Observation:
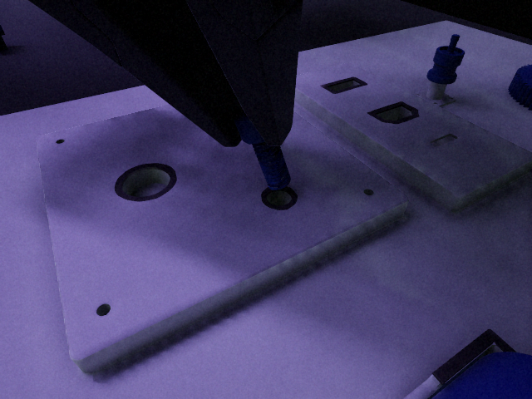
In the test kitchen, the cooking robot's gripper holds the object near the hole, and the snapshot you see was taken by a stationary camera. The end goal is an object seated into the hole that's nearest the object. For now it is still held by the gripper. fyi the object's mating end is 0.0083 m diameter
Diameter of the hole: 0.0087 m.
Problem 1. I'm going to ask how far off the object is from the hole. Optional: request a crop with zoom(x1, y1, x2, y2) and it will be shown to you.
zoom(210, 120, 320, 230)
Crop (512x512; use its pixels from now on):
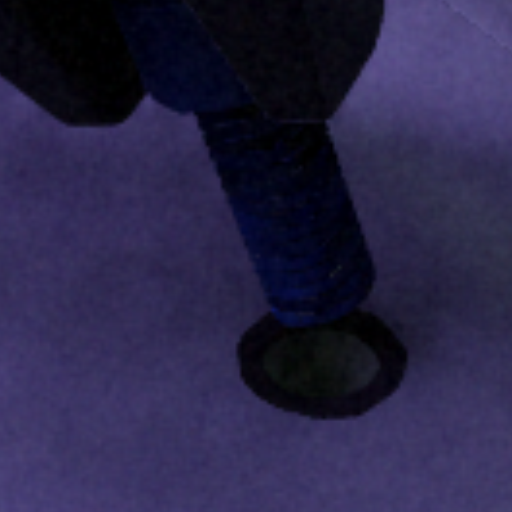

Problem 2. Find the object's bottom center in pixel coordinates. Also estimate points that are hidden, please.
(322, 289)

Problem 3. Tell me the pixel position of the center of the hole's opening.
(321, 357)

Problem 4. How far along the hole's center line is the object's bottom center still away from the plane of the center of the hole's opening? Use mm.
4.3 mm

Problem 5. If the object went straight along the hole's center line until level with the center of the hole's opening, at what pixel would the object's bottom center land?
(320, 333)

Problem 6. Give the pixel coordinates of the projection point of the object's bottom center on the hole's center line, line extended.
(323, 313)

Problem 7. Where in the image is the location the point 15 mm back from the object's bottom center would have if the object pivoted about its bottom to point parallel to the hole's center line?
(329, 119)

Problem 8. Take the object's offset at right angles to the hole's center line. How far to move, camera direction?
2.7 mm toward the camera.

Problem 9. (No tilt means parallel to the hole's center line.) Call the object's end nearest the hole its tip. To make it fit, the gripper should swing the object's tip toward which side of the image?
Left

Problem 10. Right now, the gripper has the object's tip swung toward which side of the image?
Right
